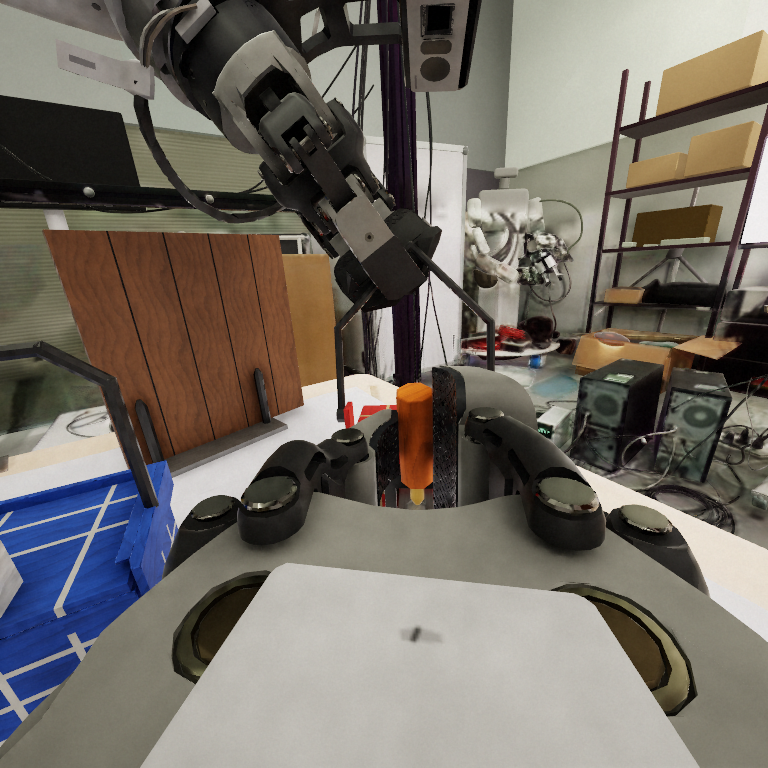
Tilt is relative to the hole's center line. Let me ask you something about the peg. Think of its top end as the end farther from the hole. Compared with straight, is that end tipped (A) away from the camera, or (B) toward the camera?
B
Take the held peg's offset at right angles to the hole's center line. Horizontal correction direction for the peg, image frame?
left
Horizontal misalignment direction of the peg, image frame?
right
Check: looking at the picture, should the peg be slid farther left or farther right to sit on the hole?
Farther left
